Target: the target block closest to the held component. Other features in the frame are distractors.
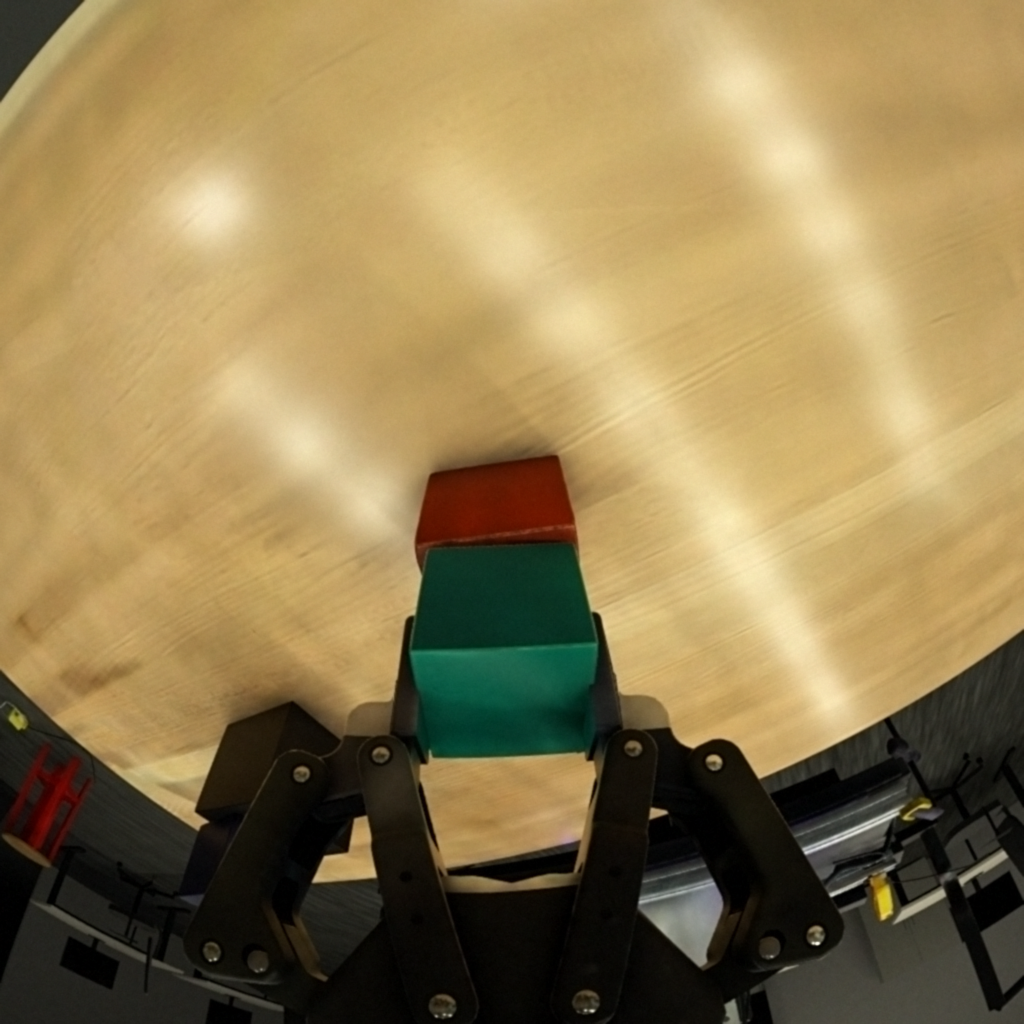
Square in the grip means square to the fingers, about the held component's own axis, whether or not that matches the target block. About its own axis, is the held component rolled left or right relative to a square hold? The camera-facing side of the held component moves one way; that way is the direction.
Left
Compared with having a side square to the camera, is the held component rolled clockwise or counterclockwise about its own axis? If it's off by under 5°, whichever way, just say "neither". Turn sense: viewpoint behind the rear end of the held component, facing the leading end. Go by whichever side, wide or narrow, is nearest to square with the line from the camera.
neither
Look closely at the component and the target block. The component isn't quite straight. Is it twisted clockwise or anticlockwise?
clockwise
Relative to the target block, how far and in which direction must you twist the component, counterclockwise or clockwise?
Twist it 6° counterclockwise.
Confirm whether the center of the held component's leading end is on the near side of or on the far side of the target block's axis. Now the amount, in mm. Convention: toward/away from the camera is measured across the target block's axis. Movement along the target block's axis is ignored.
0 mm
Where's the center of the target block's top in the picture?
[505, 599]
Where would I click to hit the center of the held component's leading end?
[504, 603]
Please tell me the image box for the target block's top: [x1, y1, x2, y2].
[410, 524, 587, 659]
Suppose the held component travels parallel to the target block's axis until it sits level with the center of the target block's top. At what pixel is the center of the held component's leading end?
[504, 598]
